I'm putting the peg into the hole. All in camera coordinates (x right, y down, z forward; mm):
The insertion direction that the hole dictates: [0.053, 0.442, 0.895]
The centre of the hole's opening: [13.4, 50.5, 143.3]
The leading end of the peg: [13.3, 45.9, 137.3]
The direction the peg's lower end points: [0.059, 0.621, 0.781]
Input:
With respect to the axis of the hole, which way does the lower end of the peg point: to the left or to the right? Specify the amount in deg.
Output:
0 deg
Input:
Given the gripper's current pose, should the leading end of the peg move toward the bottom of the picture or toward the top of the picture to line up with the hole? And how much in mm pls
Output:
1.5 mm down
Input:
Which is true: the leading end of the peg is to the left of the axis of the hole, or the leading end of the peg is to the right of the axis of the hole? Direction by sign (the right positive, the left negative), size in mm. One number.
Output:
0.3
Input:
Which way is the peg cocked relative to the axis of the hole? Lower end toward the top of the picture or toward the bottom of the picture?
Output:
down
